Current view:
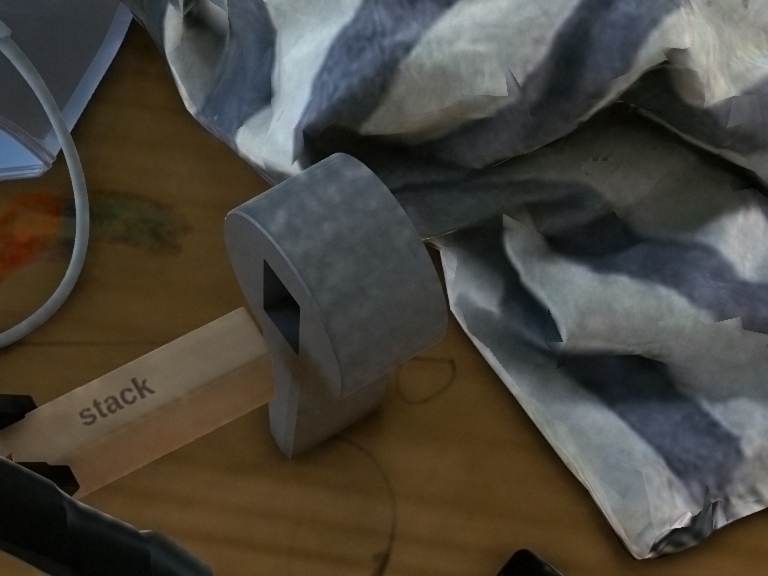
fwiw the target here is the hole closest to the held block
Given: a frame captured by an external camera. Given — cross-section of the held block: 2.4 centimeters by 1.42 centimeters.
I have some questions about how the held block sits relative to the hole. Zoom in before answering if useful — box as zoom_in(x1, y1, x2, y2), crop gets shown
zoom_in(0, 130, 440, 570)
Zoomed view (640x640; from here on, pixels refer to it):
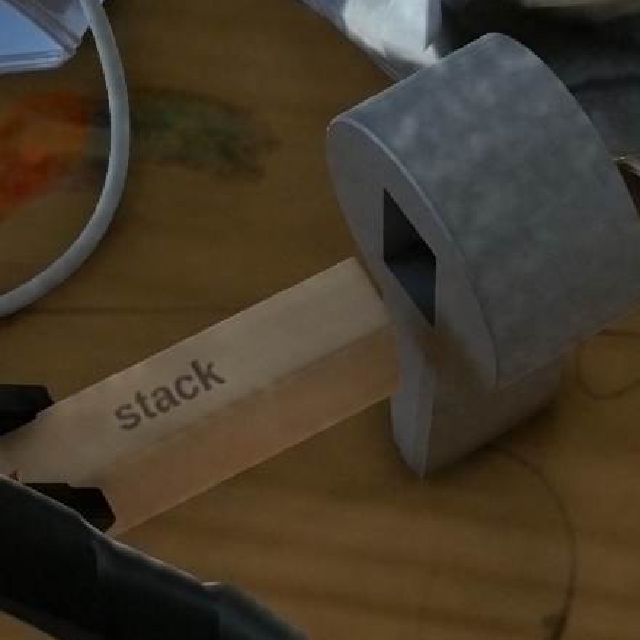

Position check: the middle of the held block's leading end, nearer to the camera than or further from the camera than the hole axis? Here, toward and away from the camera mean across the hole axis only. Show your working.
Leading end at (379, 323), hole at (409, 258)
Gap along the axis ≈ 6.9 mm
Pushed straight in, it lands at (415, 302)
Its miss has a component of 16.7 px further from the camera
Scale that way ≈ 1.62 px/mm
Offset = 16.7 / 1.62 = 10.3 mm
So: Further

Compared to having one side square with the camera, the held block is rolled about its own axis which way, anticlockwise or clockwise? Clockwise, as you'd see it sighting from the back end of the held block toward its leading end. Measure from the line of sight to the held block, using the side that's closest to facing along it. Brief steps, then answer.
Across its leading end, its midline runs from (358, 289) to (400, 357)
Square to the camera, that would run from (359, 284) to (399, 362)
So it's rolled about 26° anticlockwise
So: Anticlockwise

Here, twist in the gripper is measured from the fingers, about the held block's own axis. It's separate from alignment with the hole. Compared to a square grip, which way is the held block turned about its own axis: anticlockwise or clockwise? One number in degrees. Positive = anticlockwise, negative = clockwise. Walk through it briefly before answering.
Across its leading end, its midline runs from (358, 289) to (400, 357)
Square in the fingers, that would run from (358, 289) to (400, 358)
So it's rolled about 2° anticlockwise
So: 2

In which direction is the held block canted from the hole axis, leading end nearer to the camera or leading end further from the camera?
Nearer

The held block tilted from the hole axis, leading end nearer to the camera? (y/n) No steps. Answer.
Yes

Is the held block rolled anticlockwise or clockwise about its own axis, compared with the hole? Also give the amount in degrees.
Anticlockwise, 2°
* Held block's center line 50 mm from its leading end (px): (99, 463)
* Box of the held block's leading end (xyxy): [354, 254, 403, 390]
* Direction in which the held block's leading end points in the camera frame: [0.87, -0.44, 0.24]
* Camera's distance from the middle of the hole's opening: 49.9 cm
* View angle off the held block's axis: 80°
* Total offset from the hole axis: 12.2 mm
